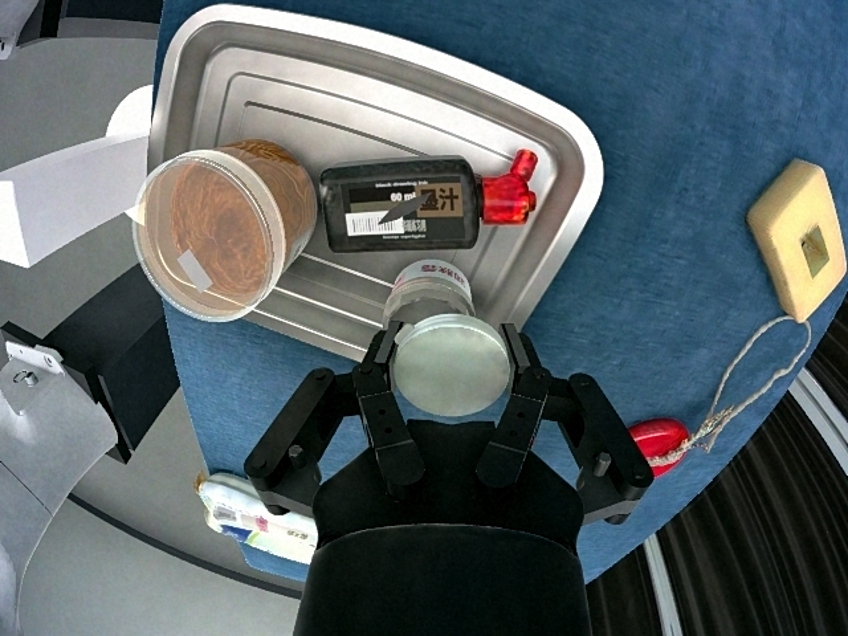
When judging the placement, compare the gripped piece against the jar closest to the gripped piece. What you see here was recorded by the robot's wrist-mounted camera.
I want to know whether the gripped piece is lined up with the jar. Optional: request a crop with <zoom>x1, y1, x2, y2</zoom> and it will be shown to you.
<zoom>340, 200, 590, 450</zoom>
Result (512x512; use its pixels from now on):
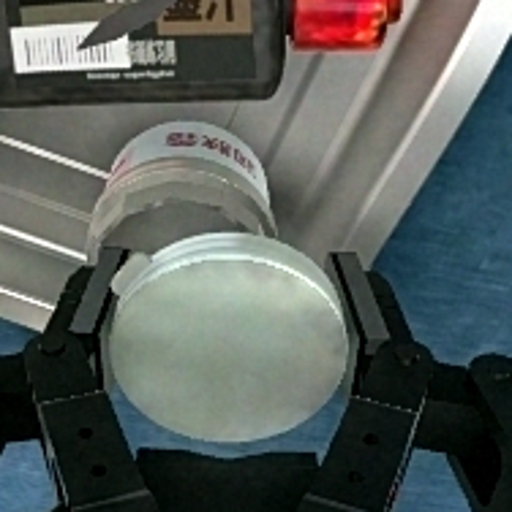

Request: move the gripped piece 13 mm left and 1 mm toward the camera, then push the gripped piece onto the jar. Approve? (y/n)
Yes. It's already straight, so go ahead.
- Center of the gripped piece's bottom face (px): (228, 330)
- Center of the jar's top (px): (178, 279)
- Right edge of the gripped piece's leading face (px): (341, 335)
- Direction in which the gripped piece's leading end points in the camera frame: [0.07, -0.50, 0.86]
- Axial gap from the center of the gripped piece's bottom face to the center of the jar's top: 18 mm
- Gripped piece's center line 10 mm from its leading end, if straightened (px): (228, 358)
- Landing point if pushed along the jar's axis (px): (229, 285)
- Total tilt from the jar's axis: 1 degree
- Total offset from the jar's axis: 13 mm
